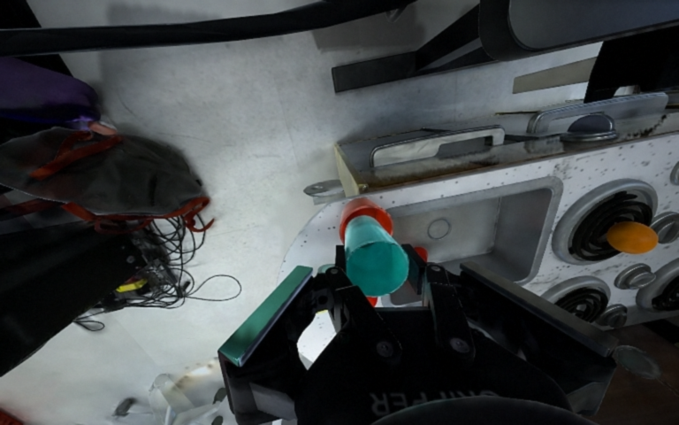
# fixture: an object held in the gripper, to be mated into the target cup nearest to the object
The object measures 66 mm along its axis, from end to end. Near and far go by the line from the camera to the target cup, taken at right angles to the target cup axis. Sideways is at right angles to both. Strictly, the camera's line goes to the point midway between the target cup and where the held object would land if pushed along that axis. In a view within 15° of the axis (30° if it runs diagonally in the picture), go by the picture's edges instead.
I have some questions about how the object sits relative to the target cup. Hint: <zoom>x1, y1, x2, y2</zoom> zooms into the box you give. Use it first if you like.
<zoom>320, 150, 460, 290</zoom>
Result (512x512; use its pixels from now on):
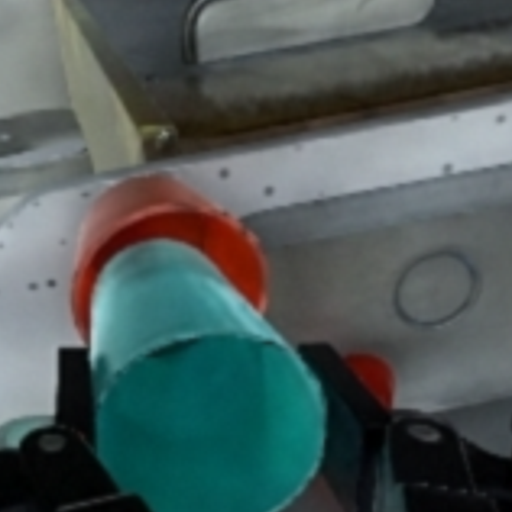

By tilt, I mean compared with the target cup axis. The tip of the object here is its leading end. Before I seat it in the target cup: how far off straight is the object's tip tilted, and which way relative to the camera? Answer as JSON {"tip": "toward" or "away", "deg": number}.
{"tip": "away", "deg": 5.3}

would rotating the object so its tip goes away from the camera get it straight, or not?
no

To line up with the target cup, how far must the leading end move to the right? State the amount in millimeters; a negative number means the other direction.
4.1

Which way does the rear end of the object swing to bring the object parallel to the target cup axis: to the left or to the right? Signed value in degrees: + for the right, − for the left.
0.3

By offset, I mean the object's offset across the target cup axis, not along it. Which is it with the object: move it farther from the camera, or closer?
Move it farther from the camera, 4.3 mm.

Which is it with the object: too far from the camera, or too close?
Too close to the camera, 4.3 mm.
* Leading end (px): (156, 298)
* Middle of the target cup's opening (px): (171, 296)
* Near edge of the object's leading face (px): (133, 242)
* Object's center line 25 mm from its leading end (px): (172, 341)
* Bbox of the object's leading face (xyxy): [91, 238, 222, 356]
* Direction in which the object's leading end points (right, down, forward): [-0.05, -0.33, 0.94]
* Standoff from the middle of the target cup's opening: 5.1 mm
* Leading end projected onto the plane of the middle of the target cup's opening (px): (153, 290)
